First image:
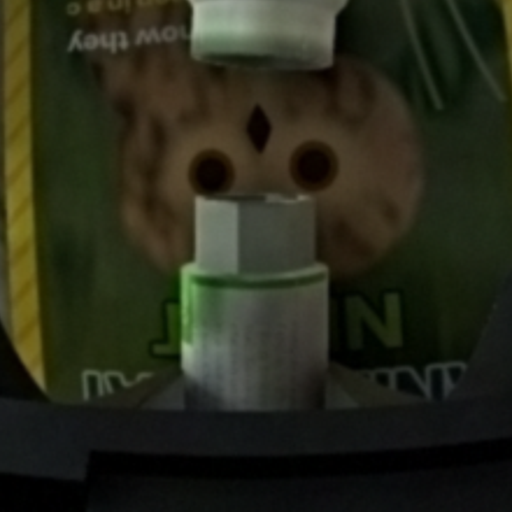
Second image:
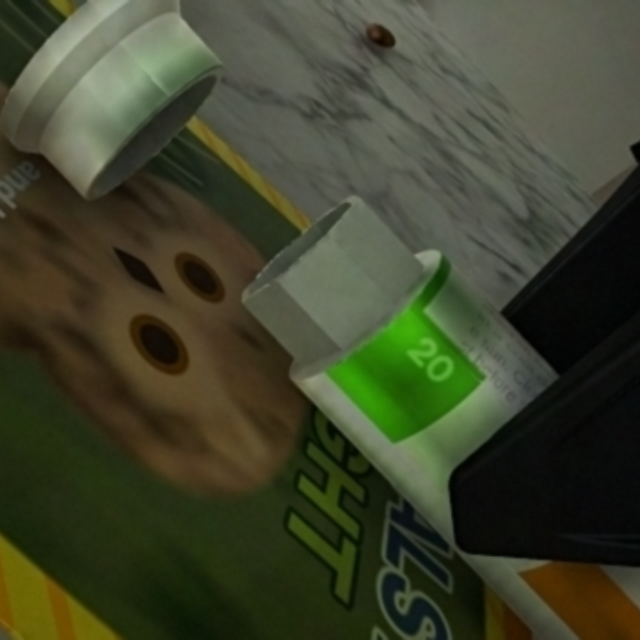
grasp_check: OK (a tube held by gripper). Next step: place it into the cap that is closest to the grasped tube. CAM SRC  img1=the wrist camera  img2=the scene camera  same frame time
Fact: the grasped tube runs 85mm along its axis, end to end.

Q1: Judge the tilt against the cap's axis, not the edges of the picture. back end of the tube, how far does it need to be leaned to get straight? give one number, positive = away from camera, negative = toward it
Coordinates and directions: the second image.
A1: -4.1°

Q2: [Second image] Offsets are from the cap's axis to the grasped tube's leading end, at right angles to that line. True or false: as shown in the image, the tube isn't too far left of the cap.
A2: True
